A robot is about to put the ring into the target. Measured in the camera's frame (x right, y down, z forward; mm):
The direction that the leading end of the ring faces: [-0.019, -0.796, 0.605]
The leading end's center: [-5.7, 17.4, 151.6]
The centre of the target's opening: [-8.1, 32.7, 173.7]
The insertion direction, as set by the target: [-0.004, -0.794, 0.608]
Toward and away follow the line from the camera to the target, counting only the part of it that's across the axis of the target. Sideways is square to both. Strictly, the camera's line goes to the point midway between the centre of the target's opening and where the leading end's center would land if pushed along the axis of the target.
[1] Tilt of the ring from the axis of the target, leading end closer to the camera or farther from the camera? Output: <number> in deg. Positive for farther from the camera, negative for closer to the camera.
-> 0
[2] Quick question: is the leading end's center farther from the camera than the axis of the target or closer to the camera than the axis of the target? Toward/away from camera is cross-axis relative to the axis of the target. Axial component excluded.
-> closer
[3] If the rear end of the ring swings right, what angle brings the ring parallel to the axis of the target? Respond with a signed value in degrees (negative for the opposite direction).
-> -1
